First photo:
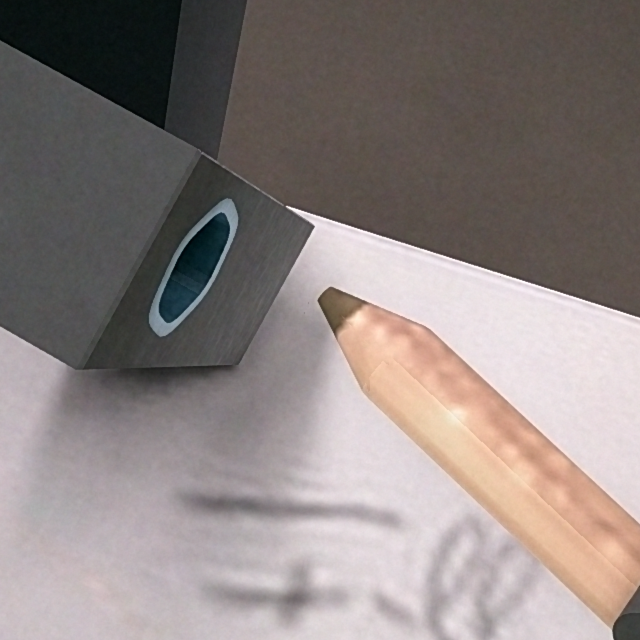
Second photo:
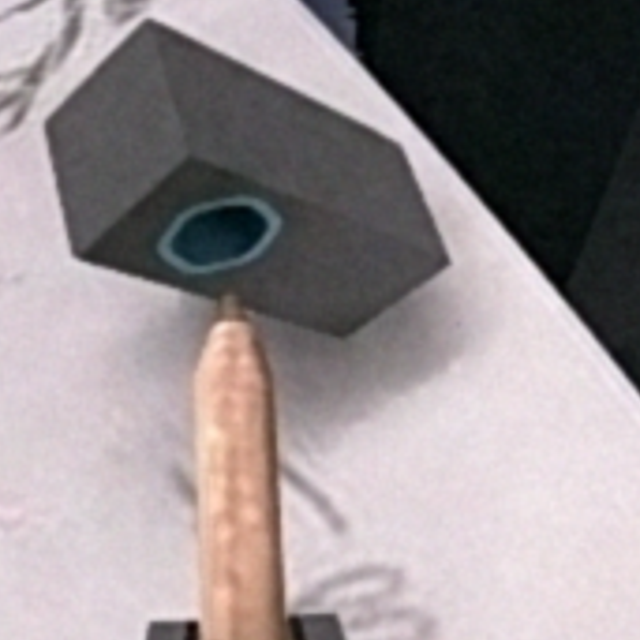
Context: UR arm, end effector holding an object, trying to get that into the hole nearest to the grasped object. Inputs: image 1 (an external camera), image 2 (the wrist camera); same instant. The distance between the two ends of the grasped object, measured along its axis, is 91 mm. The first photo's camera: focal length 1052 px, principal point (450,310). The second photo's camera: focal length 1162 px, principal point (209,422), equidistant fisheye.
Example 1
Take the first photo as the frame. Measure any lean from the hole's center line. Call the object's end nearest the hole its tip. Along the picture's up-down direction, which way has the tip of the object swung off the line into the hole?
Upward
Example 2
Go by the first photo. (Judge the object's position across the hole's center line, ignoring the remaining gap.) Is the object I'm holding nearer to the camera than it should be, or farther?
It's nearer than it should be.
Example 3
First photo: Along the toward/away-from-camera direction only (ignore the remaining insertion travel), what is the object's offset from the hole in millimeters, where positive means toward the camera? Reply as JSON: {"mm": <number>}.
{"mm": 10}
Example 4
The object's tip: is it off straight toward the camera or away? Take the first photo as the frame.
Away, by 3°.
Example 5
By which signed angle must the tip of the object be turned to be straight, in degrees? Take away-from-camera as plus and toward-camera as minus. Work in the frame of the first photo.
-3°
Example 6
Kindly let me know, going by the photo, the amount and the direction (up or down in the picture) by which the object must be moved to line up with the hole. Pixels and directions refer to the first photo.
Down, 5 mm
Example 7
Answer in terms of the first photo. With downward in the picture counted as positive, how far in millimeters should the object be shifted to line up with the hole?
+5 mm
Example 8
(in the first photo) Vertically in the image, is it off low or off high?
High
